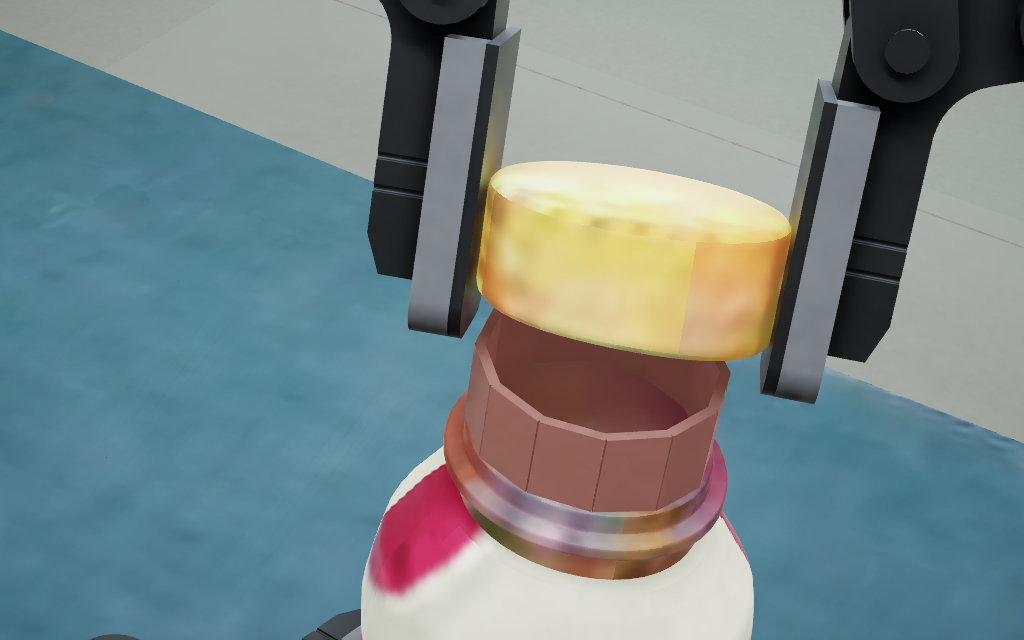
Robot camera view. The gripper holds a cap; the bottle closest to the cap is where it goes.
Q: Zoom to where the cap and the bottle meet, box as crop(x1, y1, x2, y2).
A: crop(380, 20, 870, 510)
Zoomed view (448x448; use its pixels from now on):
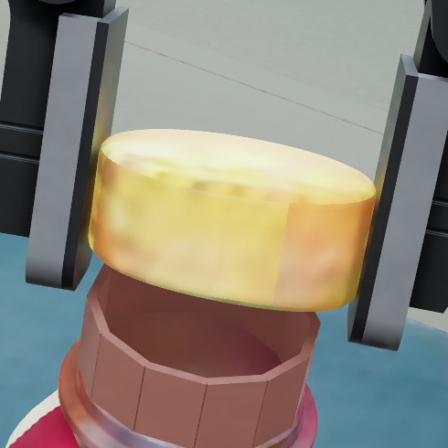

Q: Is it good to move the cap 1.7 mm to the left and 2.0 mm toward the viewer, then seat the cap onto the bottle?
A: No. Tilt the cap's upper end 18° toward the viewer, pivoting on its lower end. Then make that move, and slide it straight on.

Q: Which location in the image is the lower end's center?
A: (223, 271)

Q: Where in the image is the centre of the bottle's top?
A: (204, 308)

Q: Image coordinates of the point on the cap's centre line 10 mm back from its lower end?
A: (235, 203)

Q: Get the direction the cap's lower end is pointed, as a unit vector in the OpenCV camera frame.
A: [-0.14, 0.94, 0.30]

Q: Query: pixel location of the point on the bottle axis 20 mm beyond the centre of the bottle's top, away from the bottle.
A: (225, 191)

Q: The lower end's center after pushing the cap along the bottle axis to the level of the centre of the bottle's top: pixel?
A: (217, 302)

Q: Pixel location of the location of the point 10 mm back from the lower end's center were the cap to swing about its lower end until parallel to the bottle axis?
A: (234, 212)
